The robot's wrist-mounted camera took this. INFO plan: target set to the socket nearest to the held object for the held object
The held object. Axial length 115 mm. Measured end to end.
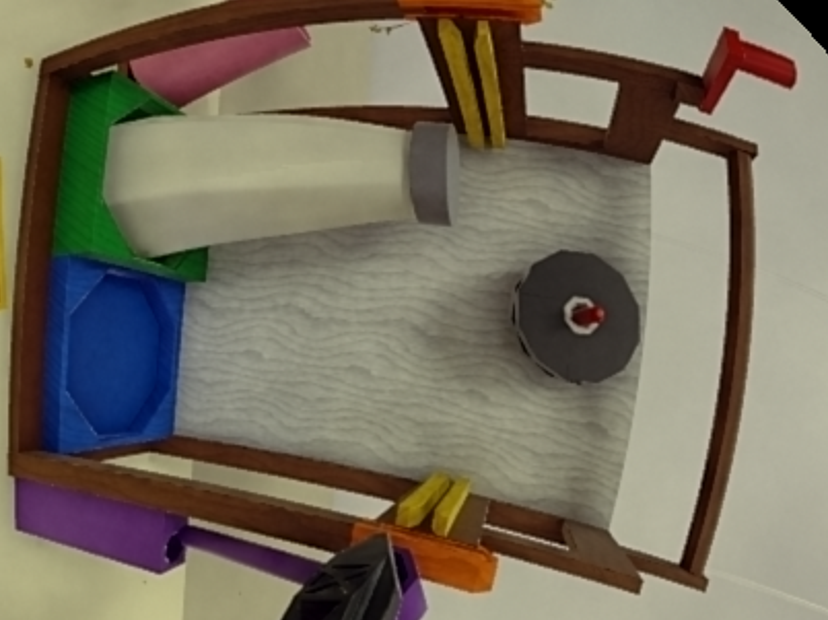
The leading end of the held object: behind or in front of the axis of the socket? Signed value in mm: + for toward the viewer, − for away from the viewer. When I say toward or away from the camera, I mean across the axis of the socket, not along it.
1.6
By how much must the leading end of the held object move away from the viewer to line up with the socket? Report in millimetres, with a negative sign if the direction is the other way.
1.6
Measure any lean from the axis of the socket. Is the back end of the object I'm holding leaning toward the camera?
Yes.
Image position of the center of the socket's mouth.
(175, 547)
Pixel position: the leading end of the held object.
(184, 533)
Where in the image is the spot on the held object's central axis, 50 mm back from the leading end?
(259, 557)
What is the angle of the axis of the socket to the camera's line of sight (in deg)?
60°
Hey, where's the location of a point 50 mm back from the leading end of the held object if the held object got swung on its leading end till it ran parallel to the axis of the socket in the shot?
(293, 562)
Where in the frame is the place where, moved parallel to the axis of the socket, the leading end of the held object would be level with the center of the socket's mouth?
(177, 531)
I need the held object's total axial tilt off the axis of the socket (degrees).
27°
